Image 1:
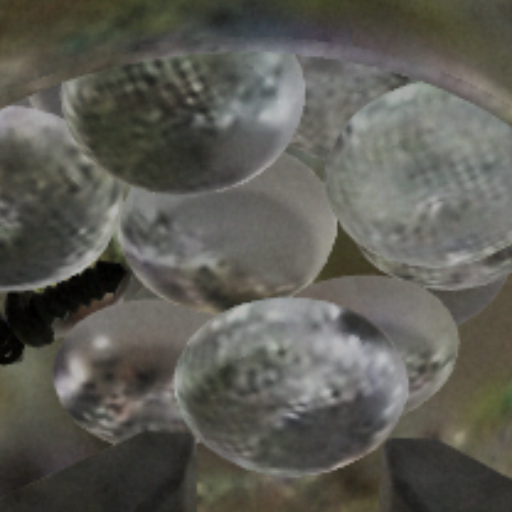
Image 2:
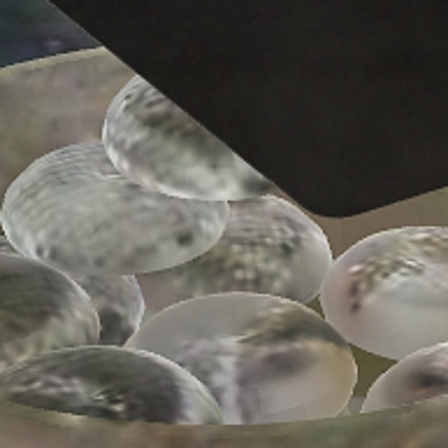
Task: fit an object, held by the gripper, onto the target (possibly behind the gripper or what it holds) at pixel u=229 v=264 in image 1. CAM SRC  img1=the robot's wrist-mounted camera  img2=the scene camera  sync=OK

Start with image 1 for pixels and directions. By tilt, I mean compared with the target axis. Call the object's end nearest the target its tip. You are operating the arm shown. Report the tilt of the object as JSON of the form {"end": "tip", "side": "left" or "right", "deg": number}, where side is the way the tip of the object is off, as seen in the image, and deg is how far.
{"end": "tip", "side": "right", "deg": 4}

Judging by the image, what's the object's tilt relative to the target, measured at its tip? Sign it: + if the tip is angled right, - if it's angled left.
4°

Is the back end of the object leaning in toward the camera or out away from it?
toward

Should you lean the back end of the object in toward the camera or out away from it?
away

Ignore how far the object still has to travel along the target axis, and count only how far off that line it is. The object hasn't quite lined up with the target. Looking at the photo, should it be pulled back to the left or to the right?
It should be pulled back to the left.

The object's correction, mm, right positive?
-4 mm

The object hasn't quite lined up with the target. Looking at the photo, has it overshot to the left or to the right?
It has overshot to the right.
